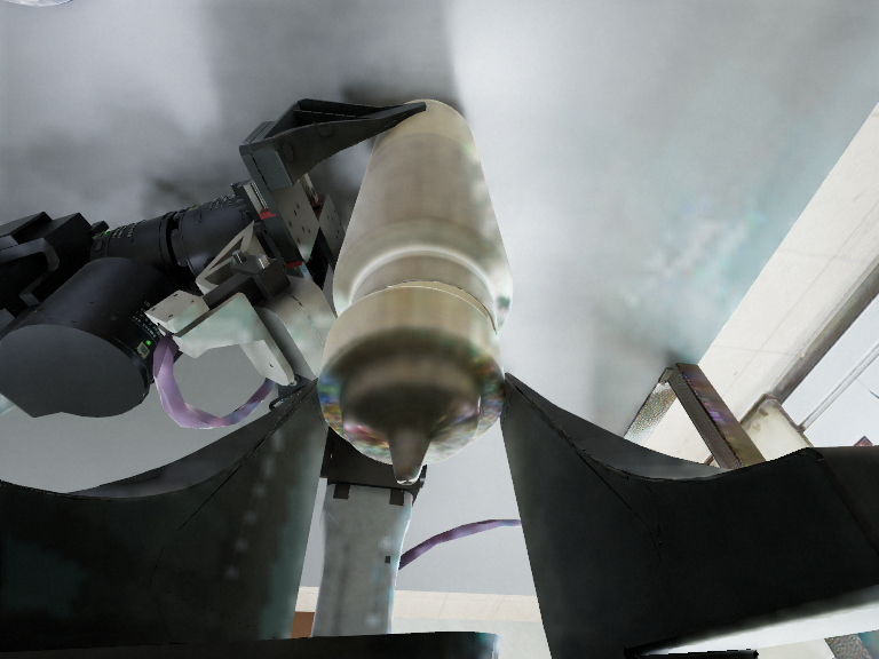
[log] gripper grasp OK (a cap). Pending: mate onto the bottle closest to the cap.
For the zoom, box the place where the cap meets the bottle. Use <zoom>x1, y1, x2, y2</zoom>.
<zoom>270, 220, 560, 510</zoom>
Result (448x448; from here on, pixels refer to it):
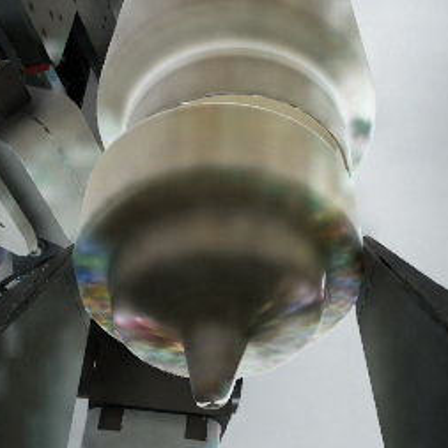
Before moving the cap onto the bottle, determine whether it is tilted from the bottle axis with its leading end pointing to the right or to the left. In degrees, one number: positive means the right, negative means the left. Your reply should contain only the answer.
-1
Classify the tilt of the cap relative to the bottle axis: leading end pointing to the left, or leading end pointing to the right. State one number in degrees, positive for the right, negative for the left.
-1
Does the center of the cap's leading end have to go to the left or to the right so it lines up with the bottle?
right
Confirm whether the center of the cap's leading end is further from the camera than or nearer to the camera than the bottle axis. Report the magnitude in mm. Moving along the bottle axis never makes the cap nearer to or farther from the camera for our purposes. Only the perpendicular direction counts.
further, 3 mm
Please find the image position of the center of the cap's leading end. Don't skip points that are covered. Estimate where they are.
(221,211)
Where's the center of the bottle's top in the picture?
(236,189)
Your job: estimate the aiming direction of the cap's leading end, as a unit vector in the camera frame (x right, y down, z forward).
[-0.04, -0.63, 0.78]
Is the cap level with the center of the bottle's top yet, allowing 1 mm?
no
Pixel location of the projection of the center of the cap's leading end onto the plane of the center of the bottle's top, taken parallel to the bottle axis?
(221,198)
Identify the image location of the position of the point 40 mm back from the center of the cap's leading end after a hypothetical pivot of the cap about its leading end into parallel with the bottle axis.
(215,363)
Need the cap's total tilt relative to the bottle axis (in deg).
1°
